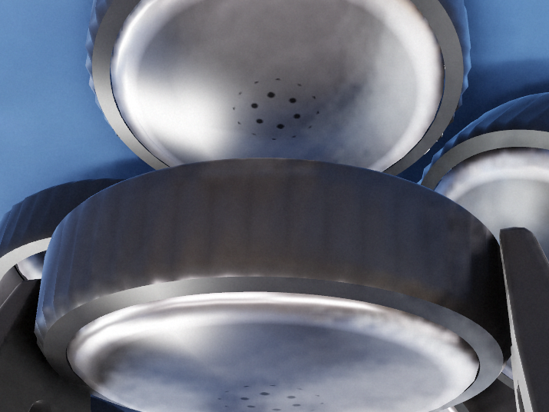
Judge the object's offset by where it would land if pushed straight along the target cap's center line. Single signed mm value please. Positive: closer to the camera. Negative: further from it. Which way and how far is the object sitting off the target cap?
-3
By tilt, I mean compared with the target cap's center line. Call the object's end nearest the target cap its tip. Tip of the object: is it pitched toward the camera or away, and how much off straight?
Toward, 7.8°
